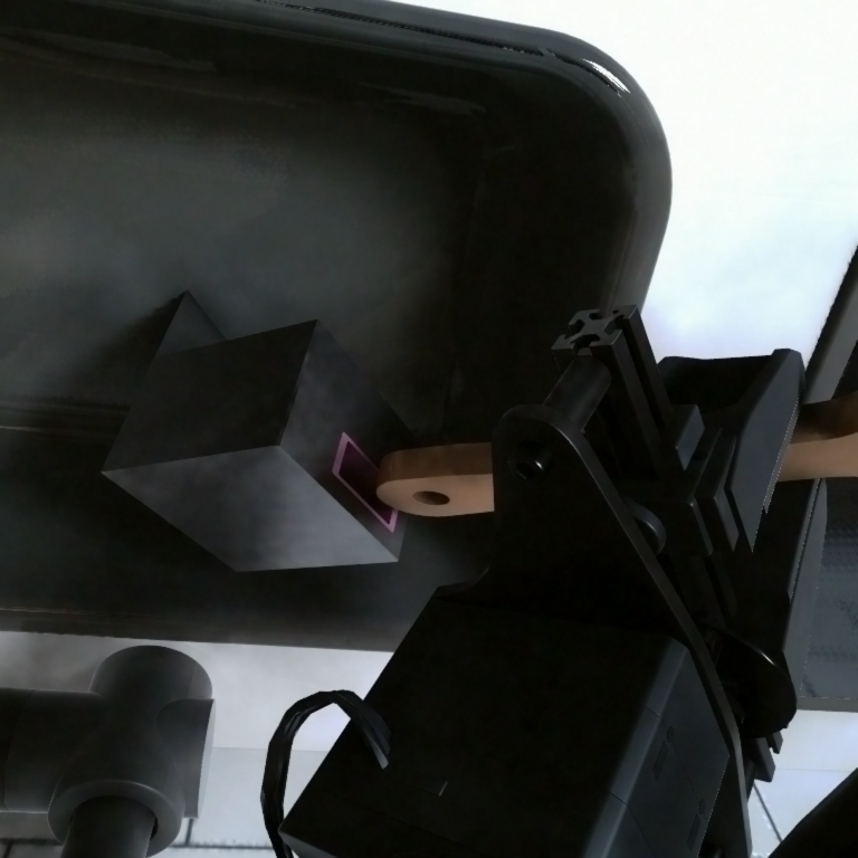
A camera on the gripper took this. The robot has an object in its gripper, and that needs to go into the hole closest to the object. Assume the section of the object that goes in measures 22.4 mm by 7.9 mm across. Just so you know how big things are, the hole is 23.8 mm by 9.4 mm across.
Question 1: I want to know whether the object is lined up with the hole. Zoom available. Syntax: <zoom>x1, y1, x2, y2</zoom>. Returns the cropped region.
<zoom>300, 400, 530, 630</zoom>
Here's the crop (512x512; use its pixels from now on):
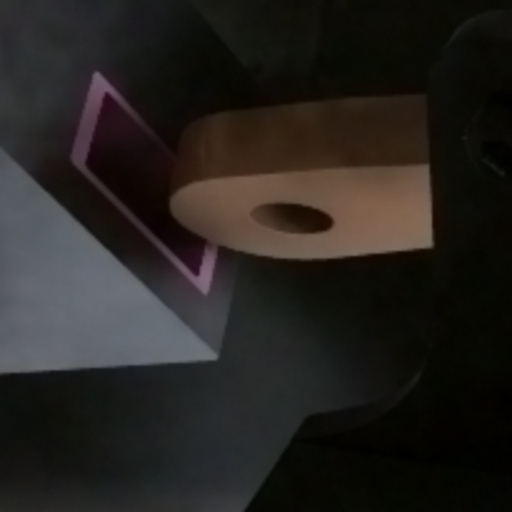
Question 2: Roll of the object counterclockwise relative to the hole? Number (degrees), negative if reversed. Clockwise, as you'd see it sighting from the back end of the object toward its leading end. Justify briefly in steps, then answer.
Across its leading end, its midline runs from (185, 230) to (197, 163)
Matched to the hole, that would run from (183, 228) to (200, 166)
So it's rolled about 8° counterclockwise
So: 8
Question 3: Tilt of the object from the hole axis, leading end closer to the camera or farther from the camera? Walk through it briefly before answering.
Leading end at (191, 196)
20 mm back along its center line: (349, 179)
If it were straight, that would be at (355, 178)
The difference has a component of 5.6 px closer to the camera
At about 4.24 px/mm, that's 5.6 / 4.24 = 1.3 mm
Its back end leans asin(1.3 / 20) = 4° that way, so its leading end points farther from the camera
So: Farther
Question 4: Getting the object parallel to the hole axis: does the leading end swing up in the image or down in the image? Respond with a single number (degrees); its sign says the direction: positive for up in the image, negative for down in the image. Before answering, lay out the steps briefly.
Leading end at (191, 196)
20 mm back along its center line: (349, 179)
If it were straight, that would be at (355, 178)
The difference has a component of 0.1 px down in the image
At about 9.63 px/mm, that's 0.1 / 9.63 = 0.0 mm
Its back end leans asin(0.0 / 20) = 0° that way
So: 0
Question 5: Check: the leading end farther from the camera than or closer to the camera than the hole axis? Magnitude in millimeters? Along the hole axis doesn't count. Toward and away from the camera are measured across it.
Farther, 4.9 mm
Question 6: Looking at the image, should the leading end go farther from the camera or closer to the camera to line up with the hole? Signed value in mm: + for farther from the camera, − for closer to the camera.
-4.9
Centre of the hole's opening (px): (153, 186)
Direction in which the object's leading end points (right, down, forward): [-0.84, 0.13, 0.52]
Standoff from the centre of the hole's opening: 1.7 mm
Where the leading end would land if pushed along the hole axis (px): (178, 198)
